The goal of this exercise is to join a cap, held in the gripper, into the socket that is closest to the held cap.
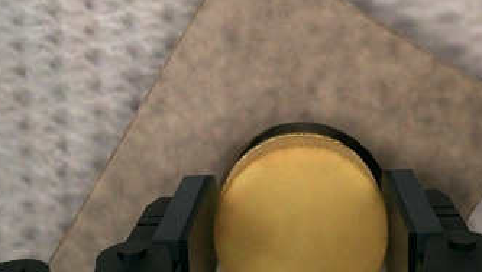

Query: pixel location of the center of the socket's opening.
(302, 211)
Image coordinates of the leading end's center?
(300, 212)
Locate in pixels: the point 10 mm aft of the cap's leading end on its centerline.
(301, 223)
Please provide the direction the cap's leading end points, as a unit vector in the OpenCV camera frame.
[-0.04, -0.03, 1.00]
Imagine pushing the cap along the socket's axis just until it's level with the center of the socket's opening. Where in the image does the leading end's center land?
(303, 208)
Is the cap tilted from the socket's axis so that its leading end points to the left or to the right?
left
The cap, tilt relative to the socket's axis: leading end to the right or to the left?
left
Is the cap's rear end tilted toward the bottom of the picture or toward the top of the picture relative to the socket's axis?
down
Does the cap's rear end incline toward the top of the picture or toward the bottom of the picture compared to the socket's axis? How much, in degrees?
2° down
